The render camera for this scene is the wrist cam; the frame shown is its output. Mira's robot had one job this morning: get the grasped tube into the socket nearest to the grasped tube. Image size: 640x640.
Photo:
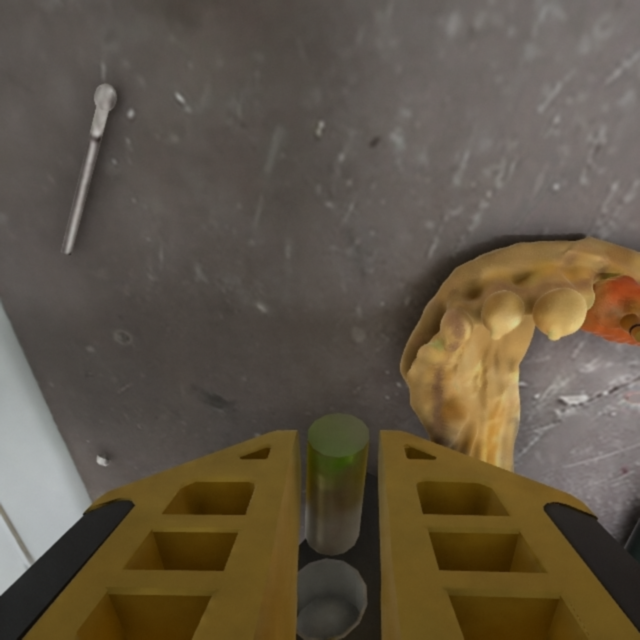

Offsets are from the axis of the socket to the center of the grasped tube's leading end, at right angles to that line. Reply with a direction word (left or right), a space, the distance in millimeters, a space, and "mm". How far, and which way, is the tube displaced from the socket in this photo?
right 2 mm
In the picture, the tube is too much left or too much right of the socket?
Too much right
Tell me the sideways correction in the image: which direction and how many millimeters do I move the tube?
Left, 2 mm
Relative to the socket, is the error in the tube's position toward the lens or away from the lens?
Away from the lens
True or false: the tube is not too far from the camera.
False
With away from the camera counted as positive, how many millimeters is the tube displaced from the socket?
7 mm
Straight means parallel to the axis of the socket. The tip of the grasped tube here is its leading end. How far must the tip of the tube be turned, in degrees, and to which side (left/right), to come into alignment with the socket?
4.7 degrees, right
